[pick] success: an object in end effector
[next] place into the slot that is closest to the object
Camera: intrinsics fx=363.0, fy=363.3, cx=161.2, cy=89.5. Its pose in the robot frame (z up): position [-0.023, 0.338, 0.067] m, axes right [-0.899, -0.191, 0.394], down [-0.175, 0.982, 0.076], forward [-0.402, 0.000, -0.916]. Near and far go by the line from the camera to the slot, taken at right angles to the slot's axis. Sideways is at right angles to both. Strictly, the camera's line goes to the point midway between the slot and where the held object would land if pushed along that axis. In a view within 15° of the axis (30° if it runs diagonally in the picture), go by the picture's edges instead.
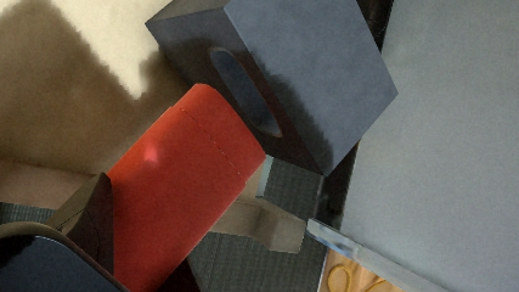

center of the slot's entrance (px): [244, 93]
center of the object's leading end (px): [231, 121]
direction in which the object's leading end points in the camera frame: [0.69, -0.68, 0.26]
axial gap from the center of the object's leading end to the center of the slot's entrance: 12.8 mm
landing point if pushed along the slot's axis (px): [253, 99]
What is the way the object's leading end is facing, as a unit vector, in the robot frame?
[-0.60, -0.80, -0.02]
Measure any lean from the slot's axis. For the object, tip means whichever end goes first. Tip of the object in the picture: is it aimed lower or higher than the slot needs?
higher
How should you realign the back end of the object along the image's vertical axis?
Tilt it up
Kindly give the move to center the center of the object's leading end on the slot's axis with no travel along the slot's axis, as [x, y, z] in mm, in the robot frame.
[2.2, -1.9, -3.4]
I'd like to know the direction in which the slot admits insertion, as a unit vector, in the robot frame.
[-0.64, -0.77, 0.00]
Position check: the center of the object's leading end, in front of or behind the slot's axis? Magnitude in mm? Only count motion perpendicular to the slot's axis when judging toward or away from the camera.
1.6 mm in front
